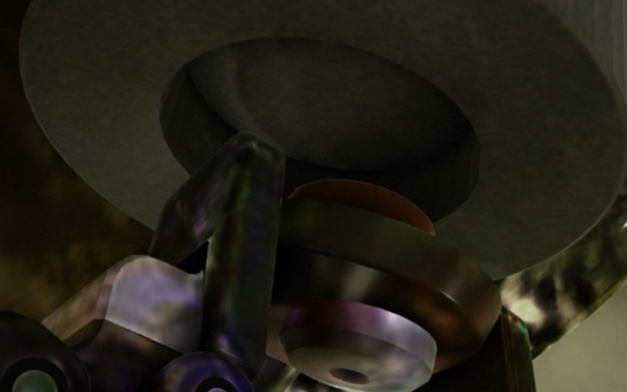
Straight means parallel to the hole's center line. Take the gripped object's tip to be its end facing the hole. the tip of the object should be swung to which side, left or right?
left

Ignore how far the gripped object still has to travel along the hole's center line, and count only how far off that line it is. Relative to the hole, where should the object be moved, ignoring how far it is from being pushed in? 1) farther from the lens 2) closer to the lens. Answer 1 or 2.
2

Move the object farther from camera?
No

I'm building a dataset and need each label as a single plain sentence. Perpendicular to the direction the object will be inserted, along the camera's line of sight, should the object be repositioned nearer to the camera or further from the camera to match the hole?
It should be repositioned nearer to the camera.

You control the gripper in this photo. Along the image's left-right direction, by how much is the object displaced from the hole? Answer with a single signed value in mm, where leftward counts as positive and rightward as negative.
-9 mm

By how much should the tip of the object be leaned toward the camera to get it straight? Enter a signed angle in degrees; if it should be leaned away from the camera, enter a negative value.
-5°

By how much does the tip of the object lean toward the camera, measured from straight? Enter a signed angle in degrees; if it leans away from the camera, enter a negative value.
5°

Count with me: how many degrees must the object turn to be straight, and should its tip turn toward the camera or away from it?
5 degrees, away from the camera.
